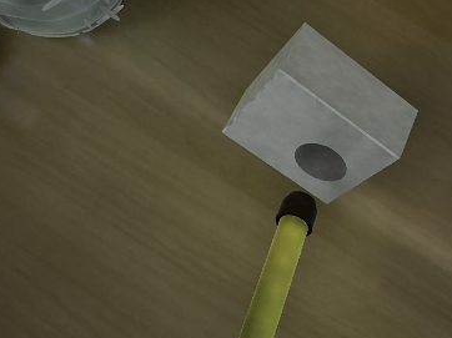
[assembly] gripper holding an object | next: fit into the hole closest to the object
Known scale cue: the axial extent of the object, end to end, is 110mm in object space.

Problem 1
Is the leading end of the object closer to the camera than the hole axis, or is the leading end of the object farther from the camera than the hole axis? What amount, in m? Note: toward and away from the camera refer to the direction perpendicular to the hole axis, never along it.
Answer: closer, 0.003 m

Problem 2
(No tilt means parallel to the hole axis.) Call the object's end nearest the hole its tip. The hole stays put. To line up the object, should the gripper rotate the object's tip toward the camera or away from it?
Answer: Rotate the tip 4° toward the camera.

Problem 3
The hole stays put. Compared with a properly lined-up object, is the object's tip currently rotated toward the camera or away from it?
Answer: The tip is rotated 4° away from the camera.

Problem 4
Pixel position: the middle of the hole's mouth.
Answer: (320, 162)

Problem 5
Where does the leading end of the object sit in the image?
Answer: (301, 202)

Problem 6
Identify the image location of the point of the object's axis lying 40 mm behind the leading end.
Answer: (252, 312)

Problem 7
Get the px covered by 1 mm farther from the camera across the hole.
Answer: 1.8

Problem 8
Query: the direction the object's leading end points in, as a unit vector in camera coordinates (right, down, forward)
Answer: [0.32, -0.77, 0.55]

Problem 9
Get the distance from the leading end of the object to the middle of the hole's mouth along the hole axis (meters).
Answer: 0.018 m

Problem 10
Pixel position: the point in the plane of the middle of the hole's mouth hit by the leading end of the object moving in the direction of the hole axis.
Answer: (322, 157)

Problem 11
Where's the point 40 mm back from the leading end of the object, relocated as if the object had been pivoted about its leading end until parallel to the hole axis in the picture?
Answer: (249, 315)
